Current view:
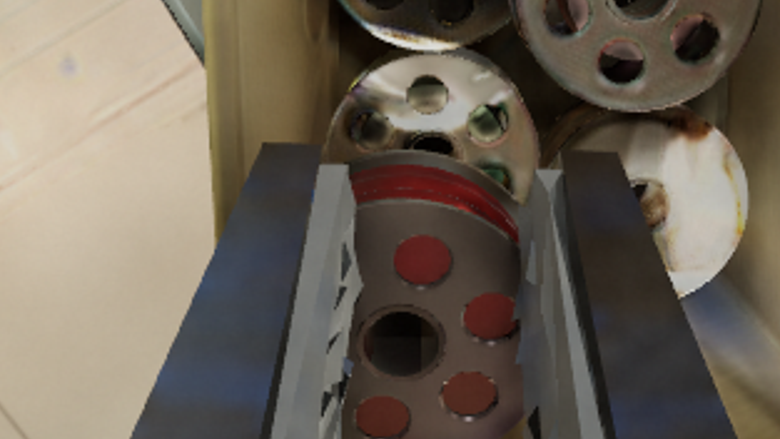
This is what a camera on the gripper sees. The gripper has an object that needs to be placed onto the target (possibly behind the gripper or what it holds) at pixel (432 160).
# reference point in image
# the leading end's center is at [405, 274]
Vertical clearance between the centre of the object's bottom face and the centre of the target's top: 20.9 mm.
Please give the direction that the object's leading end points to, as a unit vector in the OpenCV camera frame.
[-0.04, -0.30, 0.95]

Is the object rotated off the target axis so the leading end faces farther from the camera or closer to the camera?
closer

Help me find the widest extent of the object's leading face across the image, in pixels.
274

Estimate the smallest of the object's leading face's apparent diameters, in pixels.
240

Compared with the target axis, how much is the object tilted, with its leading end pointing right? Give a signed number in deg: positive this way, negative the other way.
-1

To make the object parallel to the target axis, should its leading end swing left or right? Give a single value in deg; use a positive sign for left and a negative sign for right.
-1

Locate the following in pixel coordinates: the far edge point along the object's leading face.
[399, 389]

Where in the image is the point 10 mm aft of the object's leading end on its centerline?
[401, 336]

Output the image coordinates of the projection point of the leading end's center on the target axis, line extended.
[431, 219]

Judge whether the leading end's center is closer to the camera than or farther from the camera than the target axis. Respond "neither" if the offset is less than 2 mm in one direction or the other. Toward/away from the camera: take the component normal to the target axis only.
farther

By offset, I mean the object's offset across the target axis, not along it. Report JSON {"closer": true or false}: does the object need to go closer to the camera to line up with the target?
{"closer": true}

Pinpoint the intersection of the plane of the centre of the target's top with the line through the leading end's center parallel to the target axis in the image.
[411, 205]
